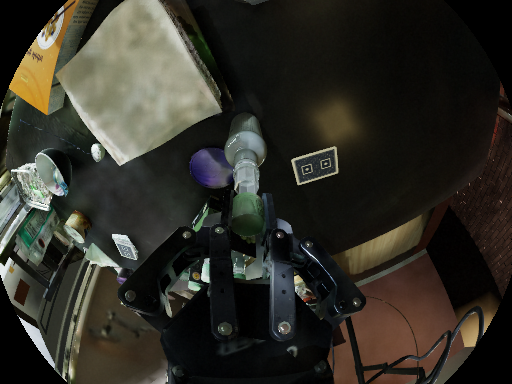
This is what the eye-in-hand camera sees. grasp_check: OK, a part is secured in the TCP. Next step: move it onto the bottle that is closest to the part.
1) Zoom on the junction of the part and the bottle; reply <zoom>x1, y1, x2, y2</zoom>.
<zoom>200, 150, 300, 250</zoom>
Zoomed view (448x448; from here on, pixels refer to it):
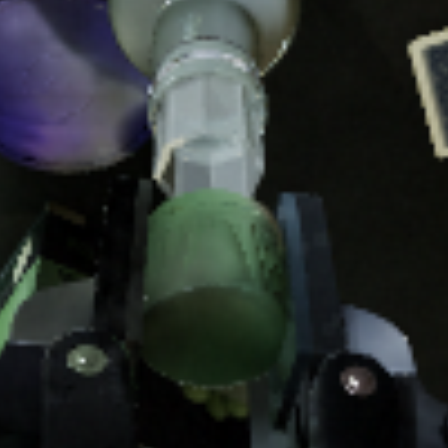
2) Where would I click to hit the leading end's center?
(211, 243)
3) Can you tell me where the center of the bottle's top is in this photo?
(209, 172)
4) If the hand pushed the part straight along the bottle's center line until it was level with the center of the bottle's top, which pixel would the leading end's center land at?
(209, 188)
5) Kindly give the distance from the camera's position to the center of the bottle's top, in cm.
15.5 cm
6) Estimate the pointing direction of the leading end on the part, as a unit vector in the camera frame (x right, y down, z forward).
[-0.05, -0.63, 0.78]
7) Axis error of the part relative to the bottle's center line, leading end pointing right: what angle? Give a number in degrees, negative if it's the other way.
1
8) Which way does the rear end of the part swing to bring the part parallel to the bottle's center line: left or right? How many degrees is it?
1° right
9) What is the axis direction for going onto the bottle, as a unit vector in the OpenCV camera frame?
[-0.06, -0.64, 0.77]
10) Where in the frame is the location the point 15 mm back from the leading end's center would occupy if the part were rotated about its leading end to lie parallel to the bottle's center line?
(213, 306)
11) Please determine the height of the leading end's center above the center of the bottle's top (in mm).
15
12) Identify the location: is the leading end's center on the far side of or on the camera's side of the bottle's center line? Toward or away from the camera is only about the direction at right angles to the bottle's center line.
Far side
